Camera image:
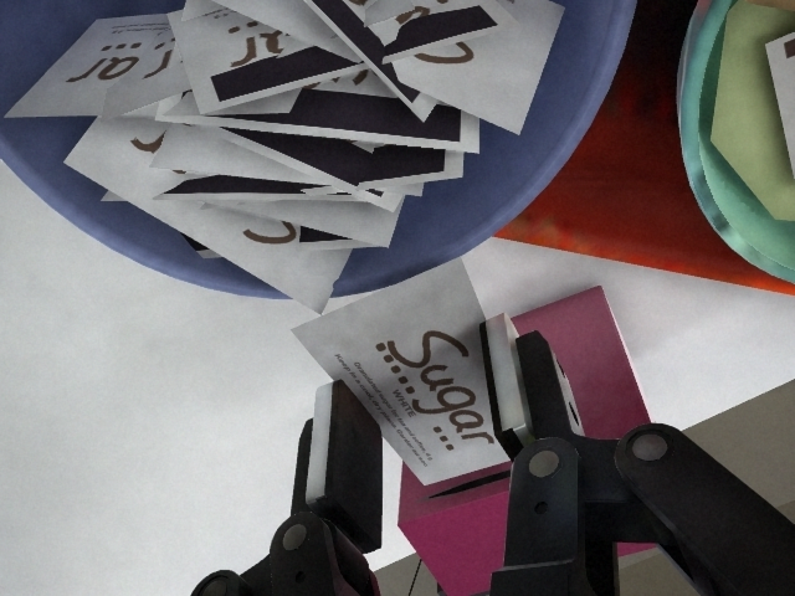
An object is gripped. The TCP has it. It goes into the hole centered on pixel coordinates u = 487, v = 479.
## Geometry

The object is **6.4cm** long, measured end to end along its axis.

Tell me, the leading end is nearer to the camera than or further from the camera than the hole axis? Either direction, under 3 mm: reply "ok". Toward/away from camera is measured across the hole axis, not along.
Nearer
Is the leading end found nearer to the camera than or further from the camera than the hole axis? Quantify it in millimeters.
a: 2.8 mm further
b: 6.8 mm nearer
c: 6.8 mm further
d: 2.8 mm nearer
b
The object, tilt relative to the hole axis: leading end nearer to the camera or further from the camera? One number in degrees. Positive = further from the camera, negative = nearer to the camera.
5
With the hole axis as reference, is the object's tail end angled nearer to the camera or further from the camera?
Nearer
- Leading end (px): (480, 468)
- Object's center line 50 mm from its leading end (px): (400, 338)
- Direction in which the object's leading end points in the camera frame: [0.44, 0.73, 0.53]
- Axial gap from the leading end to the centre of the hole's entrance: 10.8 mm
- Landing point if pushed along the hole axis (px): (496, 495)
